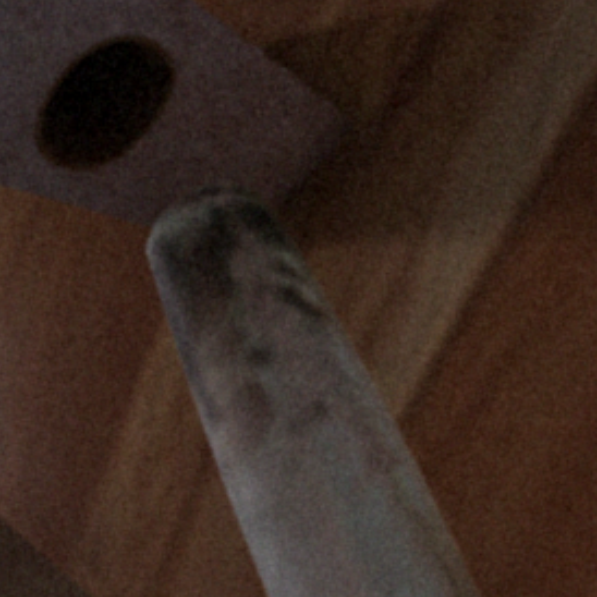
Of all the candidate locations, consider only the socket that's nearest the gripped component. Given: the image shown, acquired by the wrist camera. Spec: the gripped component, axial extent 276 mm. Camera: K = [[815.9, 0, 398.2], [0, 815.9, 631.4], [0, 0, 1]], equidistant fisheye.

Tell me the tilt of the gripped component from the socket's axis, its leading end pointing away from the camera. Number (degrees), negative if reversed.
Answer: +7
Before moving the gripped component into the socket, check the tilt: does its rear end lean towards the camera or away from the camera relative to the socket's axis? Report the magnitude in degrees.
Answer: towards, 7°
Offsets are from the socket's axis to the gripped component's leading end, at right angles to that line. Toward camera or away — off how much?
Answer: 9.7 mm away from the camera.
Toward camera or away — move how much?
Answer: 9.7 mm toward the camera.
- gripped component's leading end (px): (206, 221)
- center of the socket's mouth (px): (106, 105)
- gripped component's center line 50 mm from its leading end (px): (311, 457)
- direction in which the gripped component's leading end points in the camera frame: [-0.41, -0.90, 0.14]
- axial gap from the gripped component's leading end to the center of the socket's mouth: 29.6 mm
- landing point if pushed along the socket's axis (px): (121, 138)
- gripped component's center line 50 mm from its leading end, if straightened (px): (393, 415)
